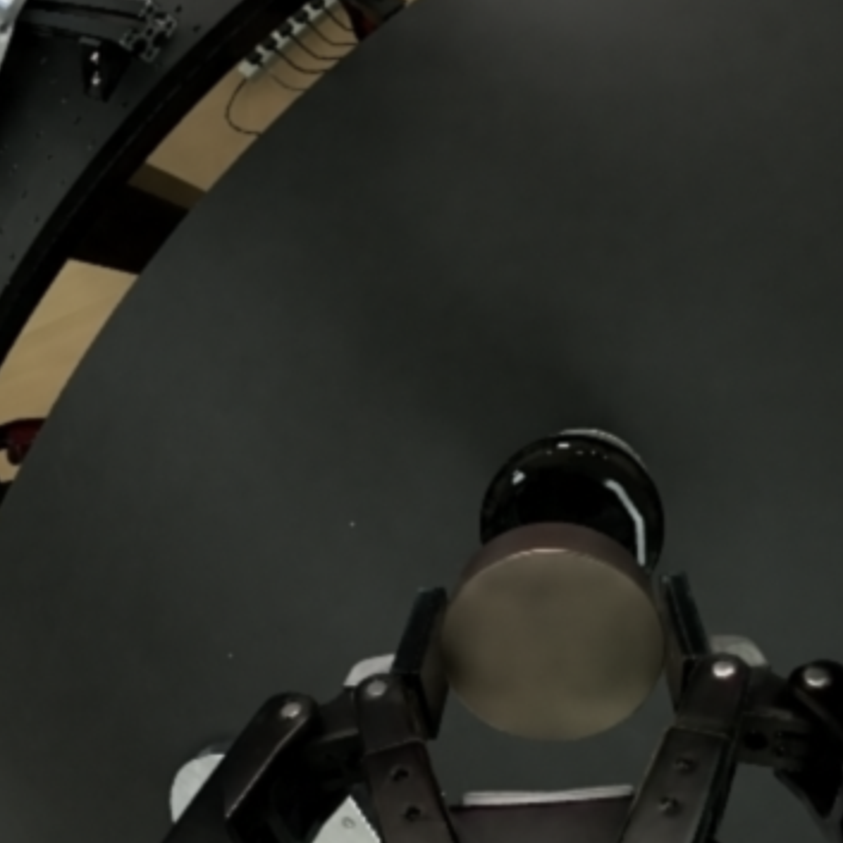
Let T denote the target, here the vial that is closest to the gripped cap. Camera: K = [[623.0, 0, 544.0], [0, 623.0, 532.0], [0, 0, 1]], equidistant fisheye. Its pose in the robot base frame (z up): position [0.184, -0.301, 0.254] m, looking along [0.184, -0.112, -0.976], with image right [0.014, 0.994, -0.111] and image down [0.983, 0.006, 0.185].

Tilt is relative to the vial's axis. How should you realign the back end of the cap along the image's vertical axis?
Tilt it up
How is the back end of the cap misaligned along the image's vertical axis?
Tilted down
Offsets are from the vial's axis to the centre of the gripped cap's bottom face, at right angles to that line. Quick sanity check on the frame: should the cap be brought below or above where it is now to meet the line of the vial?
Above
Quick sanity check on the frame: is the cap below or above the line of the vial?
Below
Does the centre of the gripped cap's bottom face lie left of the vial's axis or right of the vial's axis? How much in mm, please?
0.9 mm left
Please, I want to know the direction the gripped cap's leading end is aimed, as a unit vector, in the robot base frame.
[-0.19, -0.07, -0.98]
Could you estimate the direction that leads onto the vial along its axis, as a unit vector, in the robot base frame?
[0.00, 0.00, -1.00]
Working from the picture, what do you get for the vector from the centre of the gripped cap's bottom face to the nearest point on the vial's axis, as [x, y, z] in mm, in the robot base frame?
[-14.3, 1.1, 0.0]
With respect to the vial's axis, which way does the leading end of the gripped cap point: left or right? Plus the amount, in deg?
4° left
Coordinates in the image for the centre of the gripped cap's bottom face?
(553, 618)
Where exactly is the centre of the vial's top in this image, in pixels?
(564, 545)
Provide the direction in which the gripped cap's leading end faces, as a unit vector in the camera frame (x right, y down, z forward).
[0.03, -0.37, 0.93]
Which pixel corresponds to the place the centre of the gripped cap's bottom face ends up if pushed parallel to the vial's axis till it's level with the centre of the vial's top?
(561, 591)
